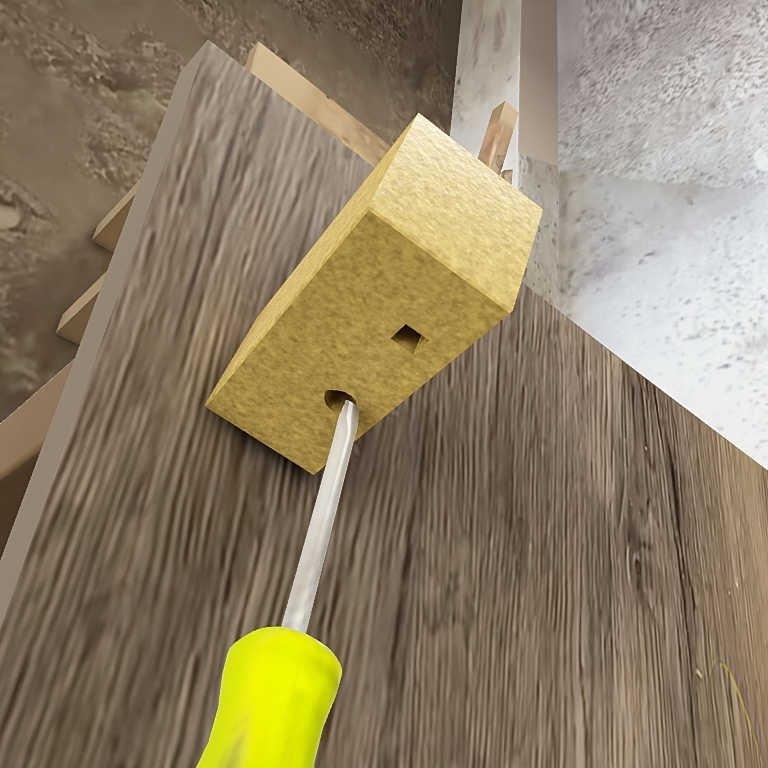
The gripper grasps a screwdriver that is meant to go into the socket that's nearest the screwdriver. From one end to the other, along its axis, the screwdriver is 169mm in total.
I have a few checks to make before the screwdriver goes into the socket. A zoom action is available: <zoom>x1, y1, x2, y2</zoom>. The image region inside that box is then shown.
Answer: <zoom>300, 360, 440, 500</zoom>
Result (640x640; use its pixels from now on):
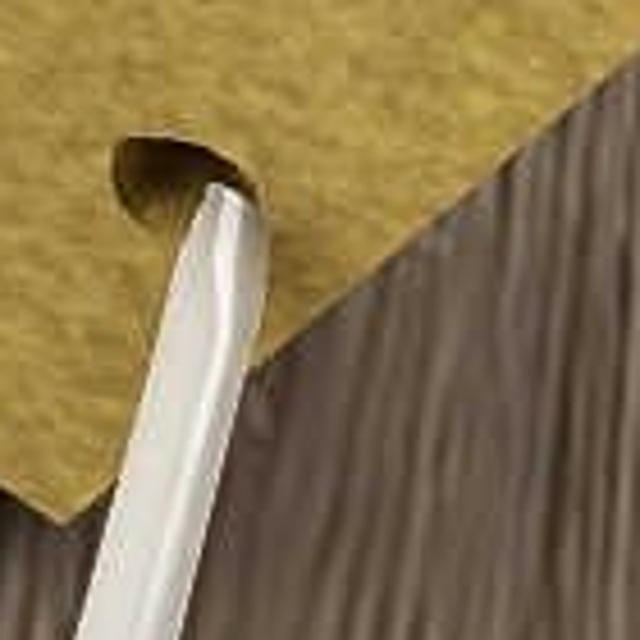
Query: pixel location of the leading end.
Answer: [241, 205]
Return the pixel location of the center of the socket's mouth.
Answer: [186, 195]
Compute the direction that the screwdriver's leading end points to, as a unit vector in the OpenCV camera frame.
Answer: [0.14, -0.62, 0.77]
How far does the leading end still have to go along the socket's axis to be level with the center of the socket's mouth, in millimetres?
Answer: 0.8 mm
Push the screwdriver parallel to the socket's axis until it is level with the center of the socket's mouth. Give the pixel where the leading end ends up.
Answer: [245, 196]
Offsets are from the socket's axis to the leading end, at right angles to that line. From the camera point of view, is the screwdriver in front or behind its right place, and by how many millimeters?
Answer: In front, 2.2 mm
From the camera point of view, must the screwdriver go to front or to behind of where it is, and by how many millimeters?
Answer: To behind, 2.2 mm
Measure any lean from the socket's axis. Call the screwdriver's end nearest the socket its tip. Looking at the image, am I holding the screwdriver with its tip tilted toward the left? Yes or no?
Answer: Yes
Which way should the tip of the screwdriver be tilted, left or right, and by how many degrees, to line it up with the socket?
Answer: Right, 6 degrees
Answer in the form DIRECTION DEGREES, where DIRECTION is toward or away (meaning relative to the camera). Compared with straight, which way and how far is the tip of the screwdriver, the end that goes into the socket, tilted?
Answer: away 11
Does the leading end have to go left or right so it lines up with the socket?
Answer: left
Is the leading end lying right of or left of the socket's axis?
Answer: right
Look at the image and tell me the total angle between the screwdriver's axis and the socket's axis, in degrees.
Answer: 12°
